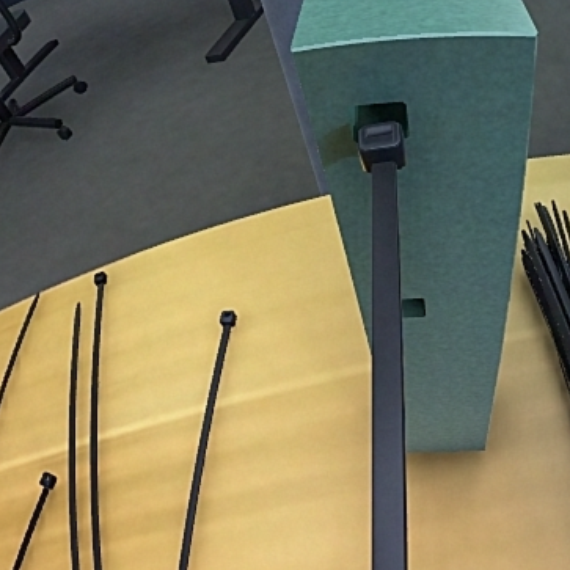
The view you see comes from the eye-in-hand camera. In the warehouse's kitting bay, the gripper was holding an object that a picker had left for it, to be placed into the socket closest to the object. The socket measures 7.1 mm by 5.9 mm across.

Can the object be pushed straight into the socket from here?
Not yet. Twist the object 5° clockwise, as seen from its tail end. Then guide it straight in.

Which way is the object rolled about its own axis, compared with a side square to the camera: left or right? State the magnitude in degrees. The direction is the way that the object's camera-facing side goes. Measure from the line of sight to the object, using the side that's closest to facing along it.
left, 11°
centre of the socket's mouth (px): (379, 122)
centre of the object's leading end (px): (382, 133)
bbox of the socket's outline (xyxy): [346, 101, 409, 143]
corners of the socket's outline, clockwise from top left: (346, 106), (405, 101), (409, 138), (353, 143)
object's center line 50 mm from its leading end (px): (388, 565)
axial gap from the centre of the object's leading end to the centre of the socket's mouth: 2 mm
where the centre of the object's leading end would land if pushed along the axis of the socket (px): (382, 122)
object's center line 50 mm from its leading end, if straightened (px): (381, 564)
